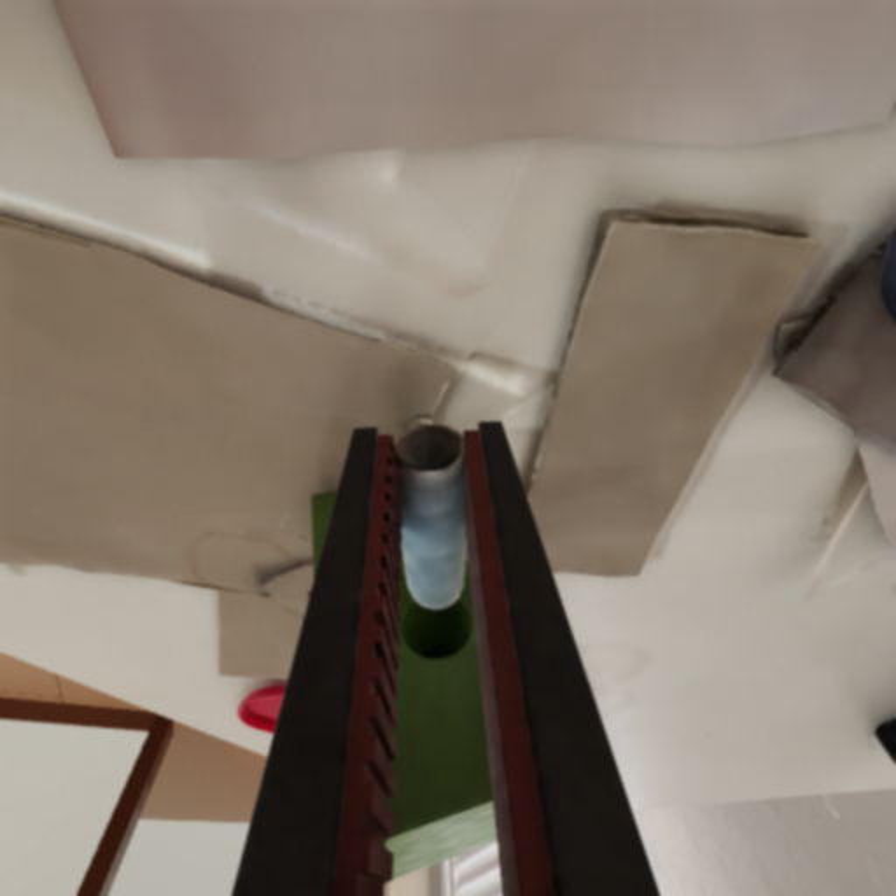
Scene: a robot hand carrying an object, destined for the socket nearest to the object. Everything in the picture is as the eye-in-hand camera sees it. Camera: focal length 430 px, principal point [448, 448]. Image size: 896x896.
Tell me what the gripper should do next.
Swing the object's back end 6 degrees away from the camera, pivoting on its leading end. Then slide it straight in.

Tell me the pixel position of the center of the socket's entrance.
[437, 625]

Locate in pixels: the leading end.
[436, 587]

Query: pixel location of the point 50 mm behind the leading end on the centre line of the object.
[430, 458]

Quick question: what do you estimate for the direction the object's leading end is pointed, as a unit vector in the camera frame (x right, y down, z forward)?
[0.00, 0.73, 0.68]

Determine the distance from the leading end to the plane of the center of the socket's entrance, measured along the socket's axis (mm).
22 mm

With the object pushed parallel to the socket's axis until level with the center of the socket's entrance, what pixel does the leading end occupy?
[438, 630]

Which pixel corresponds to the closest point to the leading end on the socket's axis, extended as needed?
[435, 582]
